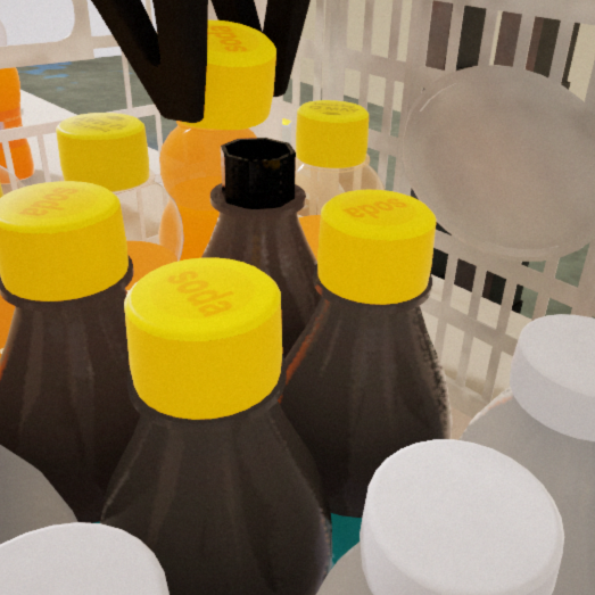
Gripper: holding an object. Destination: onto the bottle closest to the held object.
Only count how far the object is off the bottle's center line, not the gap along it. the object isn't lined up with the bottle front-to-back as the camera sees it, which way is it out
forward, toward the camera

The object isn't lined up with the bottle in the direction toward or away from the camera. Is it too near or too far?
Too near

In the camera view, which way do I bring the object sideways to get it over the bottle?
To the right

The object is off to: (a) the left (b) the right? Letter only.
a

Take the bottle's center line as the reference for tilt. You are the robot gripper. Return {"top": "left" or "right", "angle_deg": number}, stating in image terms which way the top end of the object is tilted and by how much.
{"top": "right", "angle_deg": 5}

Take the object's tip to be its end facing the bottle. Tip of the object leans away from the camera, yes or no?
Yes

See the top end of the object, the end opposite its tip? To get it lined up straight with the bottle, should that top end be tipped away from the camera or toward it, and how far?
Away from the camera, 12 degrees.
